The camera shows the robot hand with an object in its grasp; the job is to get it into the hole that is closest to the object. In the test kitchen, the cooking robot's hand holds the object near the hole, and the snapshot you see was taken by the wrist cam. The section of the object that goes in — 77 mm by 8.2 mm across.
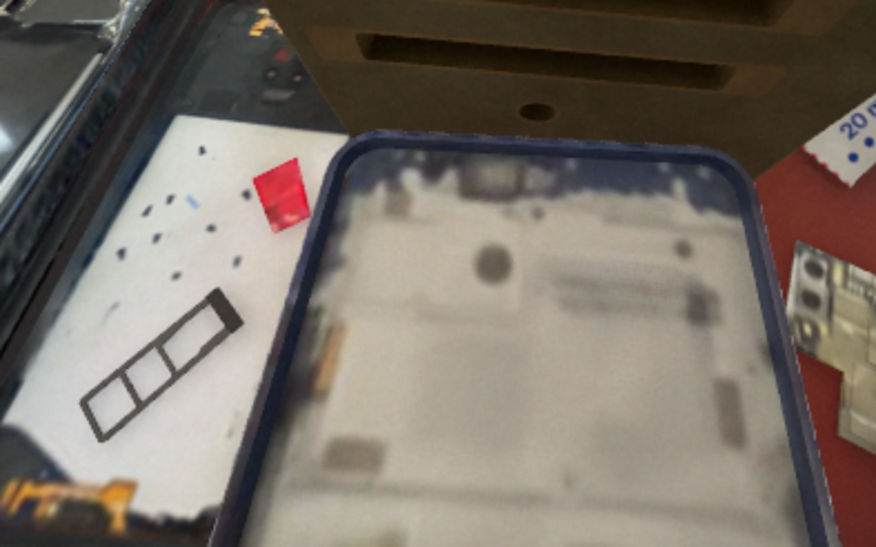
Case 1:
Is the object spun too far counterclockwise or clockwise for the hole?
Counterclockwise
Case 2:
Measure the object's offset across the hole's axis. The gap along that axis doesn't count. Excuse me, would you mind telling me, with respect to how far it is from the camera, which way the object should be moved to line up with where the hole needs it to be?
Nearer the camera
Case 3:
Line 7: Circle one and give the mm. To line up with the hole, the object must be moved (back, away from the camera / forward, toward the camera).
Forward, toward the camera, 2 mm
